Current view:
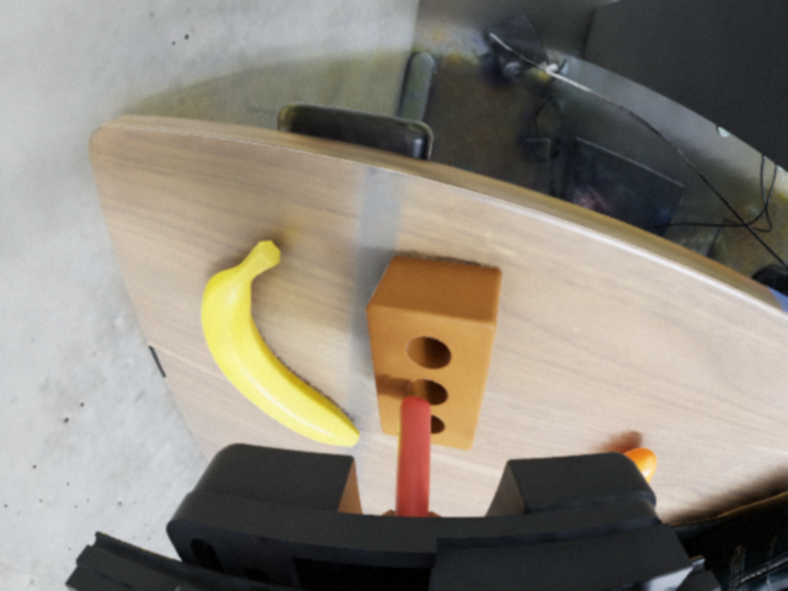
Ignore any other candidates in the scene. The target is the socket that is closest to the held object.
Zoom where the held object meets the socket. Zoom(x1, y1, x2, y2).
zoom(330, 330, 550, 550)
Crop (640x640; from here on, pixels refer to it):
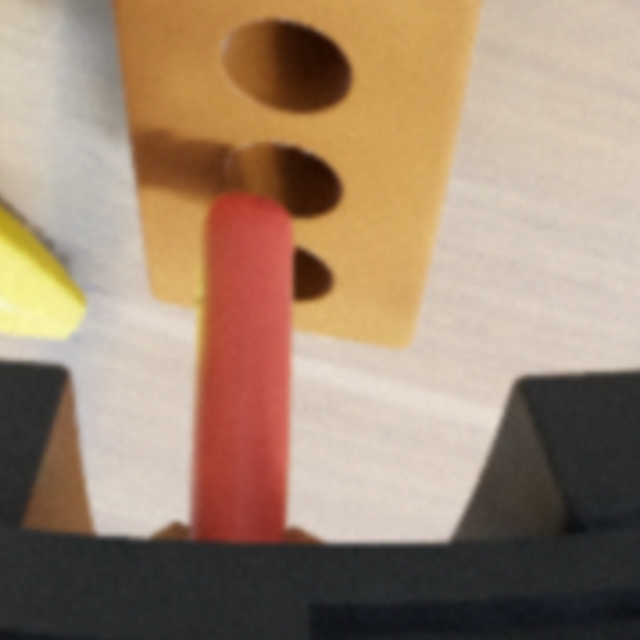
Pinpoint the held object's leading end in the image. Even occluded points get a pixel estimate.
(247, 205)
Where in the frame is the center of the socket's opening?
(282, 182)
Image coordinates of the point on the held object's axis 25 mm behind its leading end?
(231, 338)
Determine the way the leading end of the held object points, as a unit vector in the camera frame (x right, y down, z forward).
[0.13, -0.64, 0.76]
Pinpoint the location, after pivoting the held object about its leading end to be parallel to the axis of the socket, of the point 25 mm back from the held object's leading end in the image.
(205, 331)
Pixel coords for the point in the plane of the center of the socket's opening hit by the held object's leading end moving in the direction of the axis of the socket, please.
(255, 177)
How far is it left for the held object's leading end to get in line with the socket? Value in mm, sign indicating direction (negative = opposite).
-4.5
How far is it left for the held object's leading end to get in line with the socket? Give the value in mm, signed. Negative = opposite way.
-4.5
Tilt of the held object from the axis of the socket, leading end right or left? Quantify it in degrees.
9.0° left
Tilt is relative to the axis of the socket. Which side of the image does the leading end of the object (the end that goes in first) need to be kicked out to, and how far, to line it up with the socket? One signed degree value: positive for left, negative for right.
-9.0°
